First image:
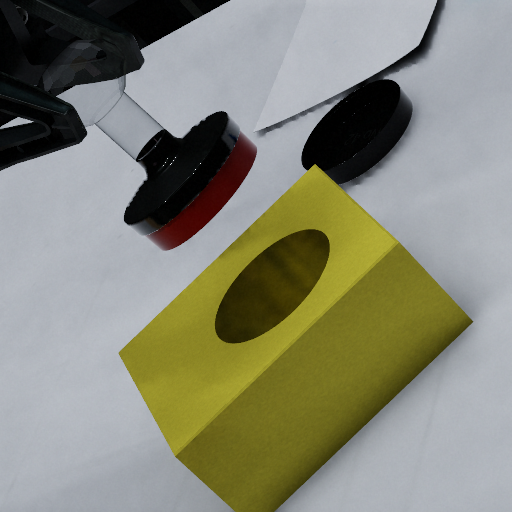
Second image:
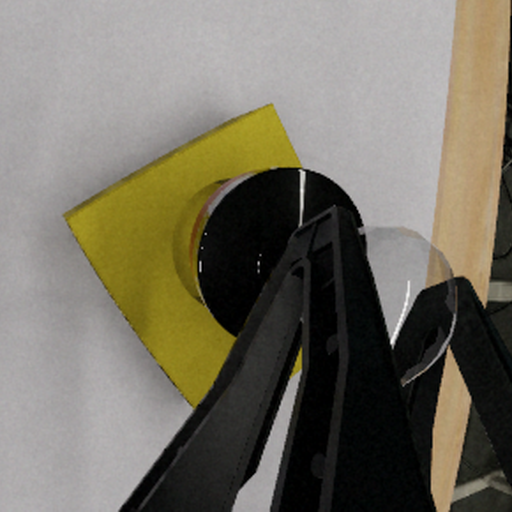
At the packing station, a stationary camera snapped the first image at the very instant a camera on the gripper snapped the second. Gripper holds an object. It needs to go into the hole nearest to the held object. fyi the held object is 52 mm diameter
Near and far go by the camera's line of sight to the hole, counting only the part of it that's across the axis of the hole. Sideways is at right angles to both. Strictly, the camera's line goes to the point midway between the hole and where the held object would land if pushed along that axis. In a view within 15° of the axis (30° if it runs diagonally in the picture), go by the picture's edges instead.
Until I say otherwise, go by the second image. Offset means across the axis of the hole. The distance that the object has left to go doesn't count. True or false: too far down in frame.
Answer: False
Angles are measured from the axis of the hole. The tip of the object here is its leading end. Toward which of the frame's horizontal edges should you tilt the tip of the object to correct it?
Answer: Toward the bottom edge
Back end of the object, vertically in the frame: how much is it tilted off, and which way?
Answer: 7.9°, down
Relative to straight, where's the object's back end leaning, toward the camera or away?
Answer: It's leaning toward the camera.
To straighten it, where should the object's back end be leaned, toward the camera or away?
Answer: It should be leaned away from the camera.
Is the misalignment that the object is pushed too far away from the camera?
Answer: No
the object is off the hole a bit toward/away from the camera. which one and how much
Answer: toward, 7.4 mm
